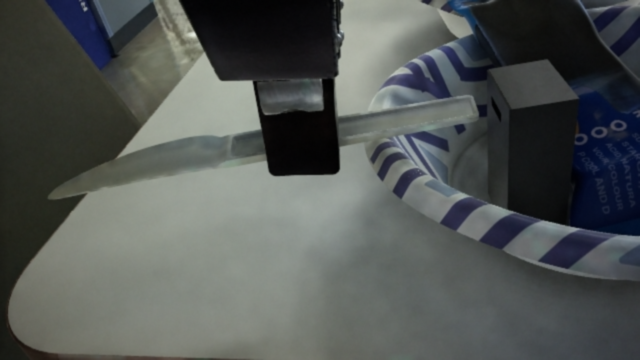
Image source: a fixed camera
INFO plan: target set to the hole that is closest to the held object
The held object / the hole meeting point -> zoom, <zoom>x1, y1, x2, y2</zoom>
<zoom>340, 0, 550, 210</zoom>
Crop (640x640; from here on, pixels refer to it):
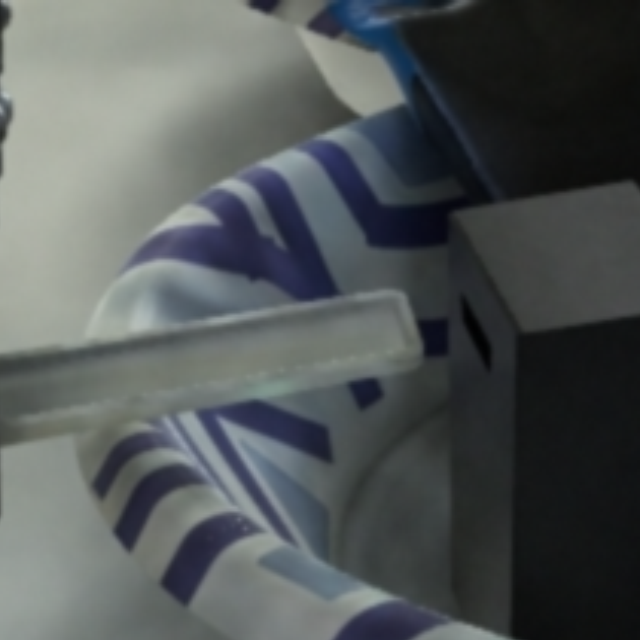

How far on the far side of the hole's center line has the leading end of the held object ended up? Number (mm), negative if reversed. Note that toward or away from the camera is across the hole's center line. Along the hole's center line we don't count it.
-0.7

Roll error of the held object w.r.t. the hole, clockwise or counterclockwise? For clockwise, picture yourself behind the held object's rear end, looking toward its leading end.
clockwise

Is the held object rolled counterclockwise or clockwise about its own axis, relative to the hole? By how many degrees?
clockwise, 12°

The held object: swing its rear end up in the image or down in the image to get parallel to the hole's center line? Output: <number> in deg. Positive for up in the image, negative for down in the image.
1

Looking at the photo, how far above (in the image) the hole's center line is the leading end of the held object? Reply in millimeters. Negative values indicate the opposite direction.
1.4

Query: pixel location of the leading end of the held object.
x=414, y=328

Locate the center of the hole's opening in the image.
x=476, y=332

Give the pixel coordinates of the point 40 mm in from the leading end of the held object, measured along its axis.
x=16, y=402

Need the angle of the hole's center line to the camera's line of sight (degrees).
78°

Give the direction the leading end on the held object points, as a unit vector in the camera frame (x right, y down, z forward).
[0.97, -0.17, -0.15]

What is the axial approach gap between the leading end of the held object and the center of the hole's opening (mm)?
5.9 mm

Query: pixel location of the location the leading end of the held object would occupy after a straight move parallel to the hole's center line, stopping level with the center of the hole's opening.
x=475, y=318

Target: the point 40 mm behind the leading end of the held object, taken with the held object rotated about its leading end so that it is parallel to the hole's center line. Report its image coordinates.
x=13, y=393

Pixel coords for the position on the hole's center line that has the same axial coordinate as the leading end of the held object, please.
x=415, y=342

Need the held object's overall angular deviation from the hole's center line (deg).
2°
